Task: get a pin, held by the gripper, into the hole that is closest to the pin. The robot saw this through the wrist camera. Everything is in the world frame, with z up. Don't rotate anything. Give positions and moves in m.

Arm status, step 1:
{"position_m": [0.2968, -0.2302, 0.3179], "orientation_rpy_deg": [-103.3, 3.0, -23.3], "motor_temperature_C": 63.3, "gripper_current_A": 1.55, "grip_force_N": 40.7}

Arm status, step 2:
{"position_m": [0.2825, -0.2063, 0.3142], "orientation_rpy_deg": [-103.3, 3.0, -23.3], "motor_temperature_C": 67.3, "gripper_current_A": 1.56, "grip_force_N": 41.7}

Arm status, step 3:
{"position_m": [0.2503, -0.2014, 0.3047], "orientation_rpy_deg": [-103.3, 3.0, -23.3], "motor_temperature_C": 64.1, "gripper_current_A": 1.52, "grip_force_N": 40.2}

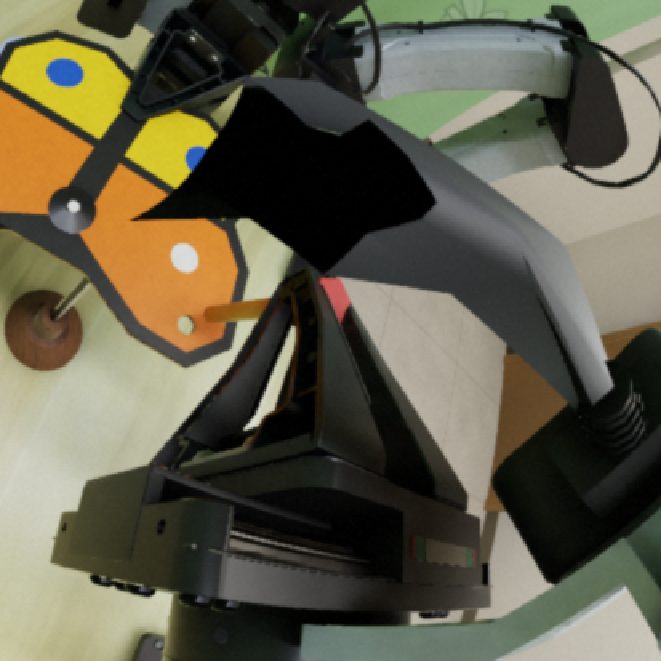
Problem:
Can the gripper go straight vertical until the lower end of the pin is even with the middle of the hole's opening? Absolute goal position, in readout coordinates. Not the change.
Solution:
[0.2503, -0.2014, 0.2883]
